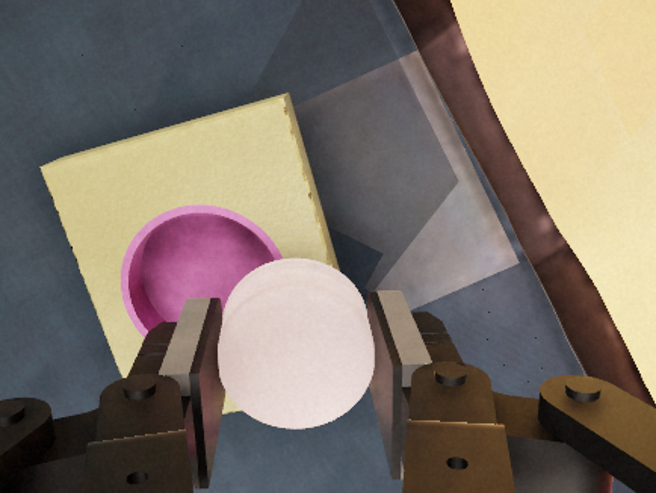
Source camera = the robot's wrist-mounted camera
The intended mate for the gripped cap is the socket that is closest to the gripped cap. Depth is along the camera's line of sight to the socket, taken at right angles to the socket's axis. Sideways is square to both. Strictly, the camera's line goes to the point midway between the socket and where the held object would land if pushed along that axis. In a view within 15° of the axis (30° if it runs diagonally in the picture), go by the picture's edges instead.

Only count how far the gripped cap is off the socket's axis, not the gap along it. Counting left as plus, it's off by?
-21.6 mm

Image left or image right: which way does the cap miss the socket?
Image right

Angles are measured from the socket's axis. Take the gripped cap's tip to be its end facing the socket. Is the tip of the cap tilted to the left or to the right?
The tip is tilted to the left.

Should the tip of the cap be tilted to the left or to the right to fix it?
The tip should be tilted to the right.

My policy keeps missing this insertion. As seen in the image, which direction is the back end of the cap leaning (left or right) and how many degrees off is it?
Right, 6.1 degrees
